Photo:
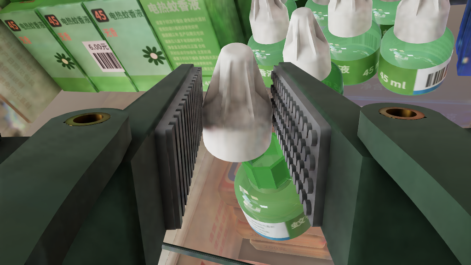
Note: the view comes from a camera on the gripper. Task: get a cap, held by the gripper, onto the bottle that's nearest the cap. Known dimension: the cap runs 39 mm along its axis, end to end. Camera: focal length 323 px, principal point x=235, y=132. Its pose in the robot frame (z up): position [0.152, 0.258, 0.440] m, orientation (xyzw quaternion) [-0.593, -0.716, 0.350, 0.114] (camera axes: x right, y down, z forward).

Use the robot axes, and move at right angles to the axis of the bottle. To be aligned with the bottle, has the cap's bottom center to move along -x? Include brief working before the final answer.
Move right ≈ 8.3 mm, along [-0.49, 0.87, 0.00]
Move farther from the camera ≈ 2.5 mm, along [-0.87, -0.49, 0.00]
x: 8.3 × -0.49 + 2.5 × -0.87 = -6.2 mm
Answer: Yes
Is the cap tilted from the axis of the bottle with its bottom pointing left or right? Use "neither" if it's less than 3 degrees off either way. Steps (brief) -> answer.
Bottom at x=237, y=136
30 mm back along its center line: x=236, y=73
If it were straight, that would be at x=214, y=80
The difference has a component of 22.7 px right
At about 3.01 px/mm, that's 22.7 / 3.01 = 7.5 mm
Its rear end leans asin(7.5 / 30) = 14° that way, so its bottom points left
Answer: Left
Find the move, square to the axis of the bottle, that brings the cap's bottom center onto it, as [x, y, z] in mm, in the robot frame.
[-6.3, 6.0, 0.0]
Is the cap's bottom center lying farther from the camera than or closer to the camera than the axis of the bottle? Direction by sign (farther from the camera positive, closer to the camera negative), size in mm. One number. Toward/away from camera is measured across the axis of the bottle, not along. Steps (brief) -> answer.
Bottom at x=237, y=136, bottle at x=263, y=150
Gap along the axis ≈ 16.8 mm
Pushed straight on, it lands at x=246, y=160
Its miss has a component of 4.6 px closer to the camera
Scale that way ≈ 1.8 px/mm
Offset = 4.6 / 1.8 = 2.6 mm
Answer: -2.6
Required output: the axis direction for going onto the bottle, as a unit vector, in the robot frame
[0.00, 0.00, -1.00]
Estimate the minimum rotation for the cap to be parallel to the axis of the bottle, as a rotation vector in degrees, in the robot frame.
[12, 8, 0]
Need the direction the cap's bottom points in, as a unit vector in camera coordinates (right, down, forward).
[0.01, 0.72, 0.70]
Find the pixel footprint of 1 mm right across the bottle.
2.3
